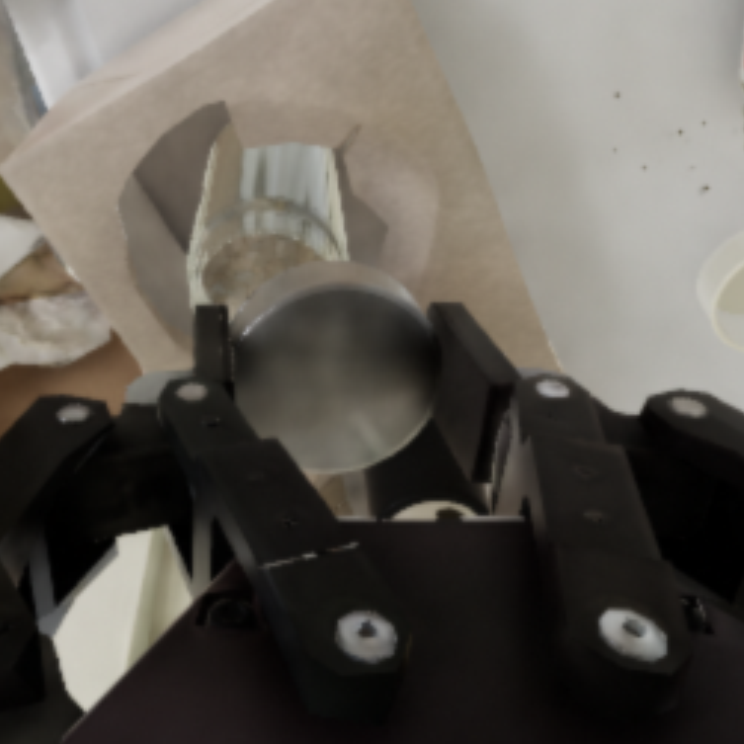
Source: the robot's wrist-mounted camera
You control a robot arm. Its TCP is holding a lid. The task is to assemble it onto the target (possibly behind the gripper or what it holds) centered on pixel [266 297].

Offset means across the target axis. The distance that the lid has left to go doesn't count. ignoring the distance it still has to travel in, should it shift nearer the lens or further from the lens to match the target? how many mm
further from the lens, 2 mm
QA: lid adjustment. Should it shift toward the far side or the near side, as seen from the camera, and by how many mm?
Far side, 2 mm
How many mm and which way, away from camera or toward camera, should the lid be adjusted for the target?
2 mm away from the camera.
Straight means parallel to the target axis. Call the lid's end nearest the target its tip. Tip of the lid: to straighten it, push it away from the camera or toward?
Toward
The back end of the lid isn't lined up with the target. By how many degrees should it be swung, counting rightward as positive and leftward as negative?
-7°
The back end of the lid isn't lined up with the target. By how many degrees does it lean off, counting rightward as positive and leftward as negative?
+7°
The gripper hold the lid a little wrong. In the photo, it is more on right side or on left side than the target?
Right side
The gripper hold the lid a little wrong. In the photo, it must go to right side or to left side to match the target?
Left side
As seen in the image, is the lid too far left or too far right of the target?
Too far right
